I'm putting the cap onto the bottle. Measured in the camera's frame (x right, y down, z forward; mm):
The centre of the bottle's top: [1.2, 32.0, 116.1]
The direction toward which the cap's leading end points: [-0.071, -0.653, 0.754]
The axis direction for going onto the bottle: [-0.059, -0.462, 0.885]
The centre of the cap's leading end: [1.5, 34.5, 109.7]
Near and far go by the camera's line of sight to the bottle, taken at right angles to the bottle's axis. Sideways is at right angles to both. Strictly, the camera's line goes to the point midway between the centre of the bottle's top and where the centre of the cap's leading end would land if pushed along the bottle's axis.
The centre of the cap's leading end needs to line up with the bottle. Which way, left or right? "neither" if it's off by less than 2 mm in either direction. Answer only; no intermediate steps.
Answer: neither

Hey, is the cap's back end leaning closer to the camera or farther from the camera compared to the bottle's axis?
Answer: Farther

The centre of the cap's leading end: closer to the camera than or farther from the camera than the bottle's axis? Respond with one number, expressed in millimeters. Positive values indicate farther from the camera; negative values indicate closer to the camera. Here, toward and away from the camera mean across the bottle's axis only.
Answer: -0.8
